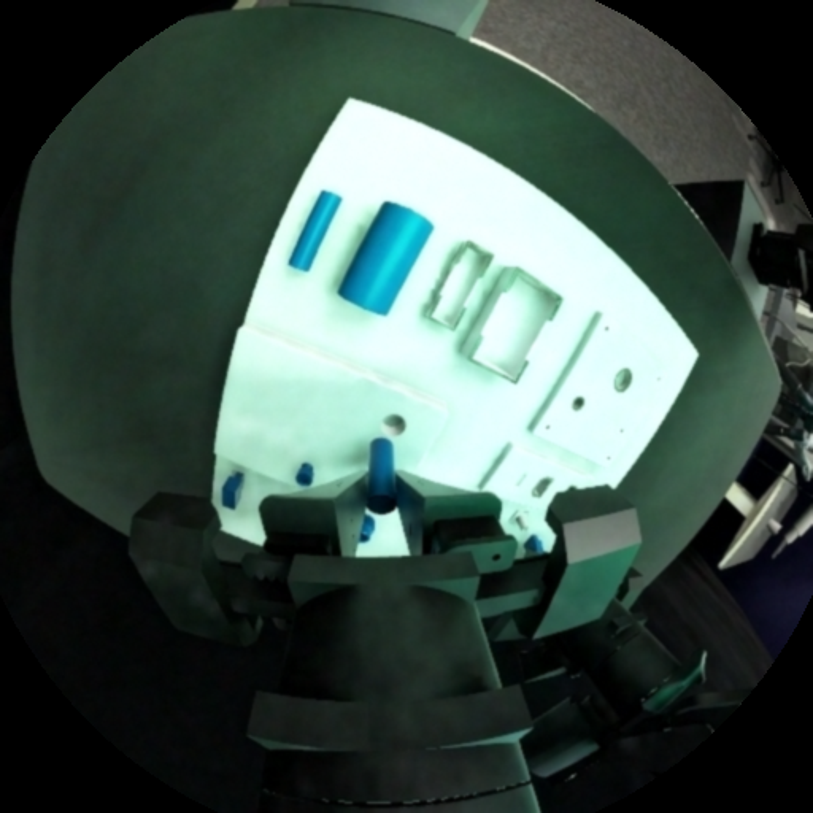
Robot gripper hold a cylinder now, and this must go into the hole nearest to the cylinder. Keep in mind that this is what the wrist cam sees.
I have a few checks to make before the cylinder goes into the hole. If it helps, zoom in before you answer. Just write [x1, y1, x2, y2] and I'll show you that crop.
[320, 370, 480, 530]
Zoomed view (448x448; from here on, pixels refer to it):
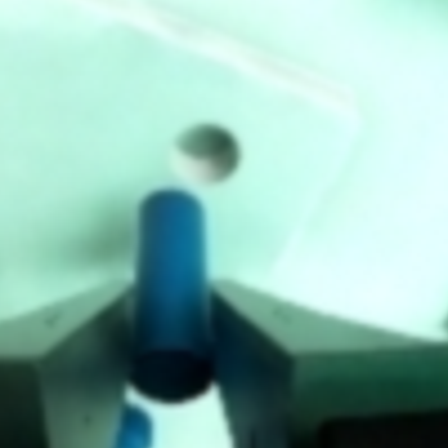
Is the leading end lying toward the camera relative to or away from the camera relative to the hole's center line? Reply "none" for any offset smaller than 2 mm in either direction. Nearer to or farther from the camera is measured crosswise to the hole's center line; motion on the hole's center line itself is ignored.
away
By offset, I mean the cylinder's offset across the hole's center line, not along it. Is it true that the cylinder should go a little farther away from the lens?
No
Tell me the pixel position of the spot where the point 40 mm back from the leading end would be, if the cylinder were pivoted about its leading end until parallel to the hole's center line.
x=173, y=328
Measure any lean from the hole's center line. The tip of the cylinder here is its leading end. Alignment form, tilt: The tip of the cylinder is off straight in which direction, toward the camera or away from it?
The tip is off straight by 5.7° toward the camera.
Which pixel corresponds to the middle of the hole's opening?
x=204, y=155
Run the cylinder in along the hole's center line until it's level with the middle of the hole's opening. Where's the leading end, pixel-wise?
x=170, y=177
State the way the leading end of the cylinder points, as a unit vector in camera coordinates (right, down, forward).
[-0.06, -0.51, 0.85]
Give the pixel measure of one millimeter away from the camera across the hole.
3.6
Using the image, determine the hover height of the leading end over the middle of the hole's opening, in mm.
17.1 mm
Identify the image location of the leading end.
x=170, y=214
